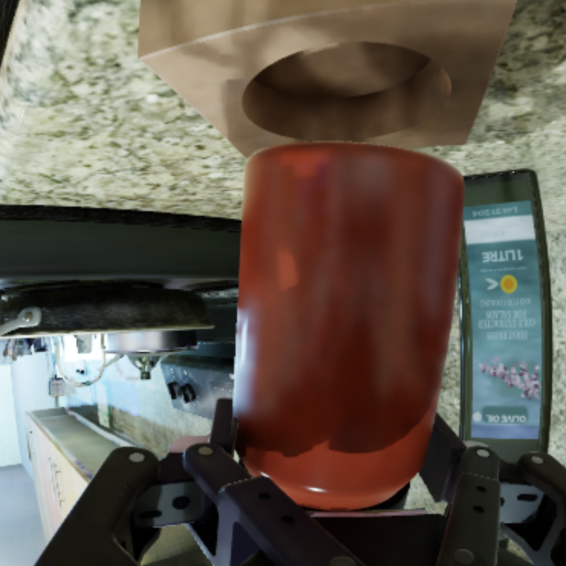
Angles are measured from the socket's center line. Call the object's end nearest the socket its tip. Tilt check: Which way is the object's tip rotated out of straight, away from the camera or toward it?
The tip is rotated 10° toward the camera.

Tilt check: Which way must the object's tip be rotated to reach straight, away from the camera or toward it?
The tip must be rotated 10° away from the camera.

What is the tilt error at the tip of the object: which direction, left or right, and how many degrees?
Right, 9°
